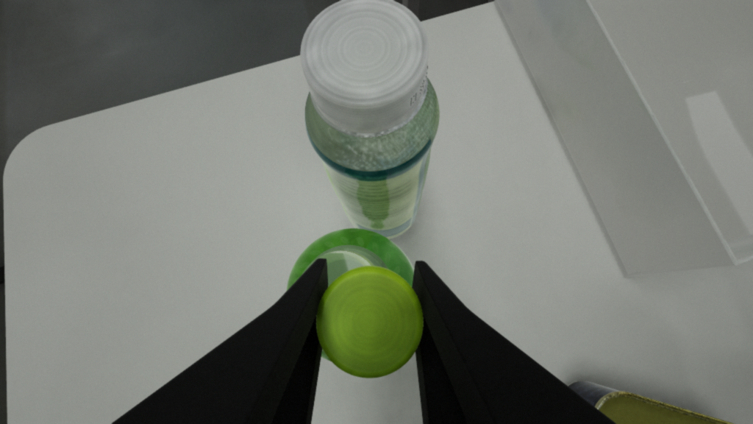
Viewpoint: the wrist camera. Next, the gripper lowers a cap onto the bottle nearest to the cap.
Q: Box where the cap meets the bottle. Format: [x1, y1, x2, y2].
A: [280, 154, 550, 424]
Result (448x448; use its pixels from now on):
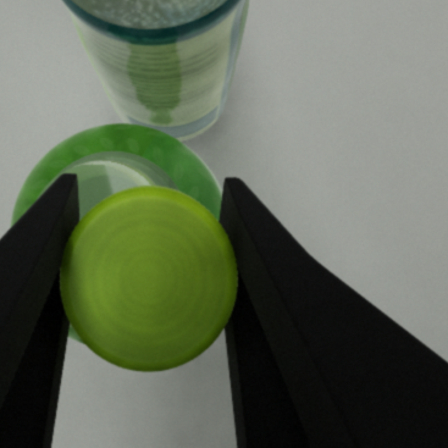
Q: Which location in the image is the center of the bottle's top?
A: [89, 226]
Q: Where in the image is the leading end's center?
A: [149, 269]
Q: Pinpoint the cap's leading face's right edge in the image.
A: [231, 268]
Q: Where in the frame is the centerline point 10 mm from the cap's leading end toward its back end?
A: [148, 276]
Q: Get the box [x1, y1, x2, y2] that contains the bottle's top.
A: [28, 163, 151, 291]
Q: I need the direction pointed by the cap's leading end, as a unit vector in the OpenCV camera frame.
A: [-0.01, 0.17, 0.99]
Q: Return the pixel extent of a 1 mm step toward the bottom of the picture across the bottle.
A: 5.0
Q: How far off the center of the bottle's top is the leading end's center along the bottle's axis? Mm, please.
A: Can't tell exactly from nearly end-on: probably 1 to 14 mm. A look from the side would help.
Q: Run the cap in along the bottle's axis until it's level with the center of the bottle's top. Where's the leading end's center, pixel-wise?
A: [152, 267]
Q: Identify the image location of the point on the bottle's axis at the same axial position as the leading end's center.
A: [80, 224]
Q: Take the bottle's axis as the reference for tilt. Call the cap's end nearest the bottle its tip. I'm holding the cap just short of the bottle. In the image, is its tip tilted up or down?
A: Up
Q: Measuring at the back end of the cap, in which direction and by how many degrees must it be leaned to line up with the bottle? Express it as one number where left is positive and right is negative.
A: +3.6°
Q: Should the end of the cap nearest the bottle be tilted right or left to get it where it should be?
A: right
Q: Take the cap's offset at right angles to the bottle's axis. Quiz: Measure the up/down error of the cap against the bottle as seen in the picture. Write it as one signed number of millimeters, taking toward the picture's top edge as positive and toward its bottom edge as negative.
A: -8.1 mm
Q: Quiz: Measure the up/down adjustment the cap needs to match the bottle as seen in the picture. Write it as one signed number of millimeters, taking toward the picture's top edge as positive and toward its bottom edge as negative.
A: +8.1 mm
